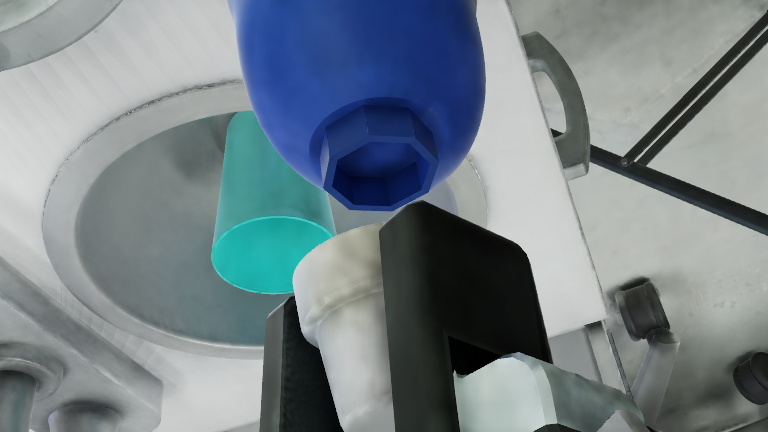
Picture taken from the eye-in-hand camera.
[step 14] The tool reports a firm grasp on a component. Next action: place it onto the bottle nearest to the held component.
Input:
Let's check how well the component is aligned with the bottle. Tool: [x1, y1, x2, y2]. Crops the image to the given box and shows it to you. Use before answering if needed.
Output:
[200, 20, 580, 400]
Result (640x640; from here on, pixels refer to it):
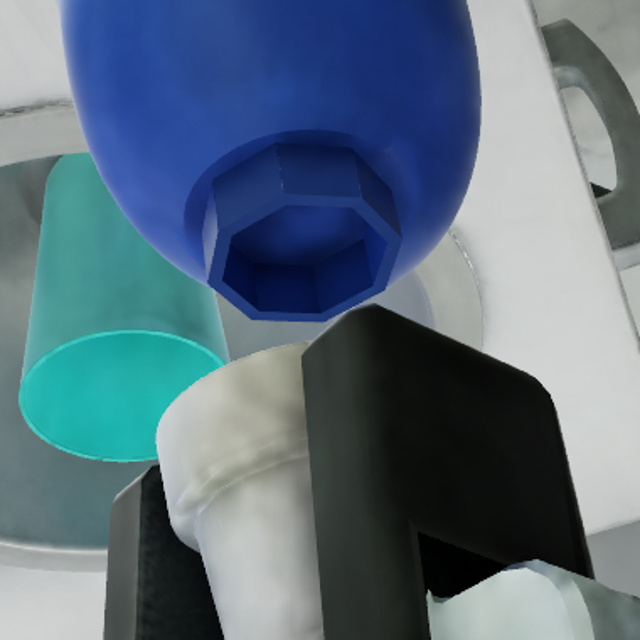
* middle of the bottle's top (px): [304, 262]
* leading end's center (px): [295, 411]
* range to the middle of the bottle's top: 14.2 cm
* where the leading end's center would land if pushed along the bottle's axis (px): [272, 236]
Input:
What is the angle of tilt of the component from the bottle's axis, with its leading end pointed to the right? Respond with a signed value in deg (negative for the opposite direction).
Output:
-5
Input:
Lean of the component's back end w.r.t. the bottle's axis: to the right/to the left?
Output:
right
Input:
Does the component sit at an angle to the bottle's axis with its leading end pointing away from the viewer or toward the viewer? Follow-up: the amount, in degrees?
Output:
toward, 10 degrees
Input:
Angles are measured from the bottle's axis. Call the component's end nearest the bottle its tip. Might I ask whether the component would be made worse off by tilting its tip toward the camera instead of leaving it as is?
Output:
Yes
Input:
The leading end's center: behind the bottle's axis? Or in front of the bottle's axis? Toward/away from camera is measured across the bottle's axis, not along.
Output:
in front
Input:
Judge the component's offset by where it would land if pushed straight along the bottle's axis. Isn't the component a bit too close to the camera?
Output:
Yes
